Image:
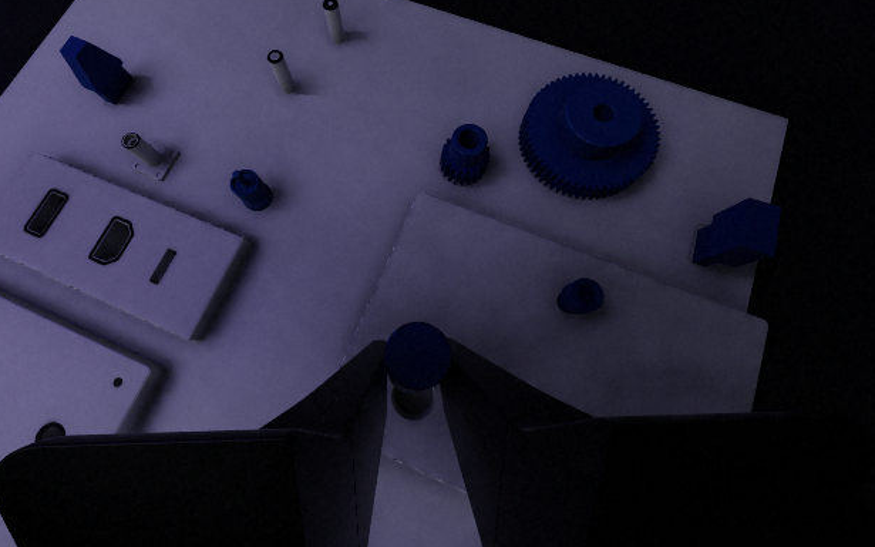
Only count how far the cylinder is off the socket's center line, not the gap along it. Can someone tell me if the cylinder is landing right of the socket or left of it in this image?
It's landing left of it.
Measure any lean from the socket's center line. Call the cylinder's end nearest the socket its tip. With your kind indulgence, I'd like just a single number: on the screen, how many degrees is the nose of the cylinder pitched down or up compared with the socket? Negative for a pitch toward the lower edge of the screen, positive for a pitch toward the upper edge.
-6°
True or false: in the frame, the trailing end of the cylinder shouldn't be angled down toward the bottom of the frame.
False
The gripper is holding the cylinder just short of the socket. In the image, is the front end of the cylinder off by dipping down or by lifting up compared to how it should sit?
down
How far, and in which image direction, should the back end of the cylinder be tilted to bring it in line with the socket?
3° to the left
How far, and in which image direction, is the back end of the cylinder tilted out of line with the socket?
3° to the right
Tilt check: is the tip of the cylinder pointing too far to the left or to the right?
left
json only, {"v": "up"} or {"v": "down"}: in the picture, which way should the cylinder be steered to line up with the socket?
{"v": "down"}
